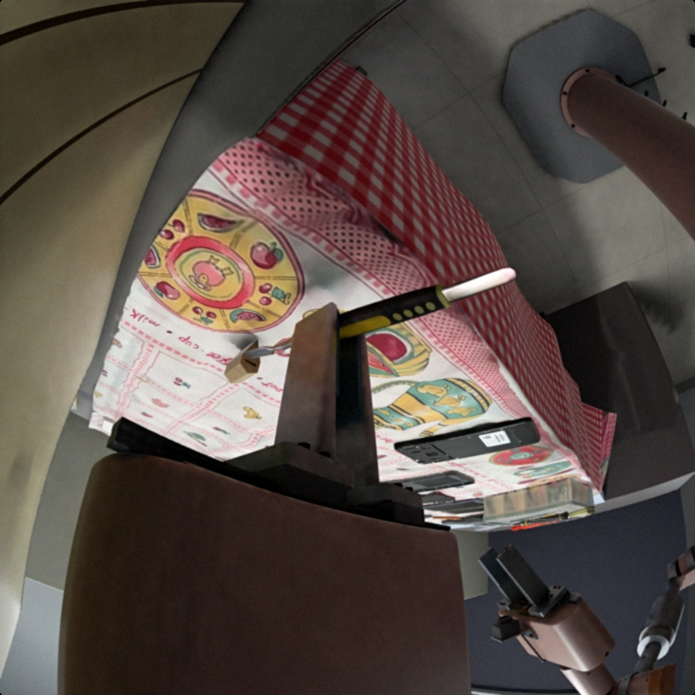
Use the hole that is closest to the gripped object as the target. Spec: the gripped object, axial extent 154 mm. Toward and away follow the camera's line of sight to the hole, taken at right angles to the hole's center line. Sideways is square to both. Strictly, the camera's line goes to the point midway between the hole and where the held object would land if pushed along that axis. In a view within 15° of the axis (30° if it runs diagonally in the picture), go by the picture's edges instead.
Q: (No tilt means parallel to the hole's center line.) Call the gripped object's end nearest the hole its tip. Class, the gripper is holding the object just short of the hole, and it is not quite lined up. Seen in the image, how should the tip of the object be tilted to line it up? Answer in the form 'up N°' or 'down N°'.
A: down 8.9°

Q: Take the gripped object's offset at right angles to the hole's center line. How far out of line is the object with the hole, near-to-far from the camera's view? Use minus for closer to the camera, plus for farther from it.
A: -3.2 mm
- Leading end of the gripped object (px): (246, 356)
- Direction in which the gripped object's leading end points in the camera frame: [-0.76, 0.20, 0.62]
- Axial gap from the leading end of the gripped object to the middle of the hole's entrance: 5.0 mm
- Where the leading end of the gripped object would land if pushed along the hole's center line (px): (242, 358)
